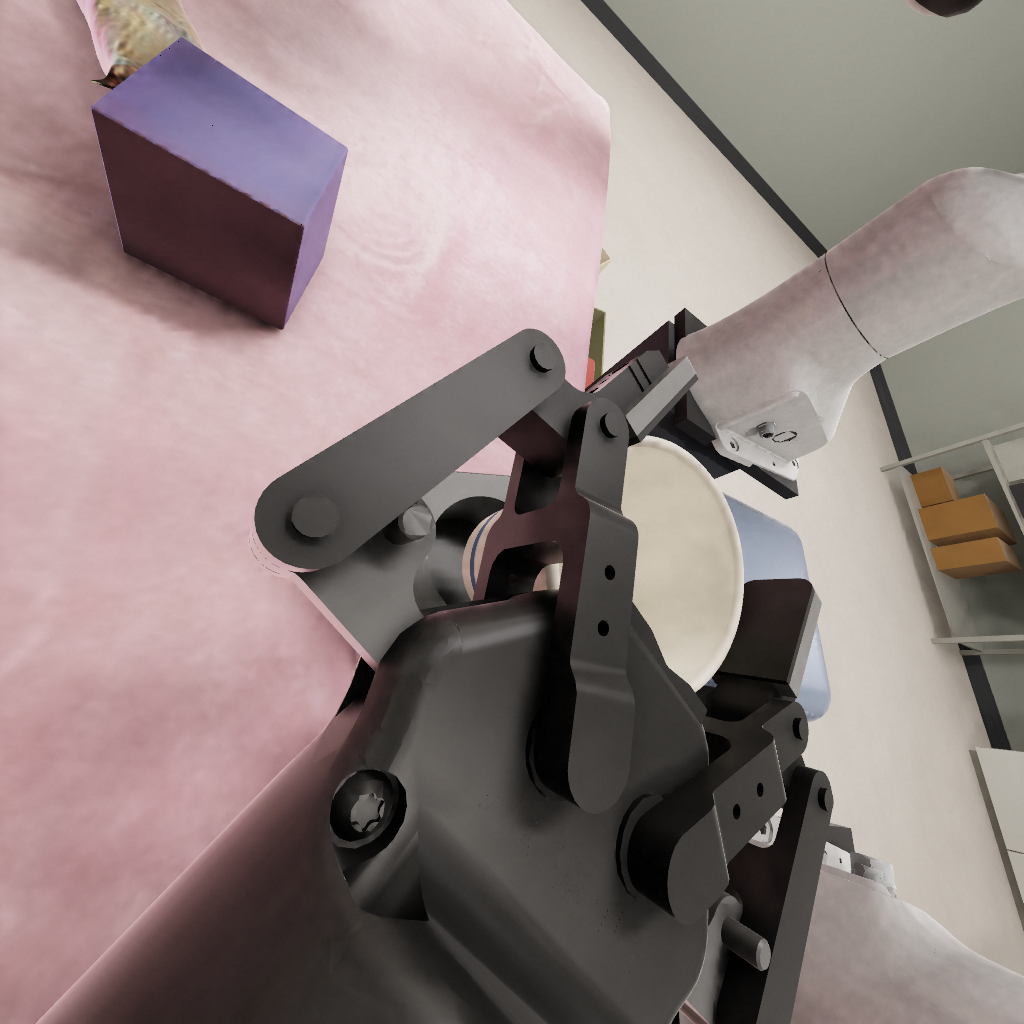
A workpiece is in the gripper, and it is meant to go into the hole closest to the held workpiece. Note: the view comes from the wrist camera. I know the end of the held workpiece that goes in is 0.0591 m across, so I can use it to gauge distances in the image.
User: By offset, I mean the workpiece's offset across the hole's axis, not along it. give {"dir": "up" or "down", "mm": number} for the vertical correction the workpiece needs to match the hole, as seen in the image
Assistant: {"dir": "up", "mm": 7.7}

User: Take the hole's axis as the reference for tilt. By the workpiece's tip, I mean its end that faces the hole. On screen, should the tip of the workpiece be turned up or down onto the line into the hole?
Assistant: down

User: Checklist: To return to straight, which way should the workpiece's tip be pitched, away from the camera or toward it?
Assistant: The tip should be pitched 7° toward the camera.

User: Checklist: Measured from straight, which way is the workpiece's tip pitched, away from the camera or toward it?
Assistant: The tip is pitched 7° away from the camera.

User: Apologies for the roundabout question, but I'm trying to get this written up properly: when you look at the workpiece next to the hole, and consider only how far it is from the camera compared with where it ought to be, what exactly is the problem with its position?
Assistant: It's too far from the camera

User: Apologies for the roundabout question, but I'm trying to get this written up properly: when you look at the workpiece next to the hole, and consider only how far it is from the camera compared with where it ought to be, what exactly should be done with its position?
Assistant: Move it closer to the camera
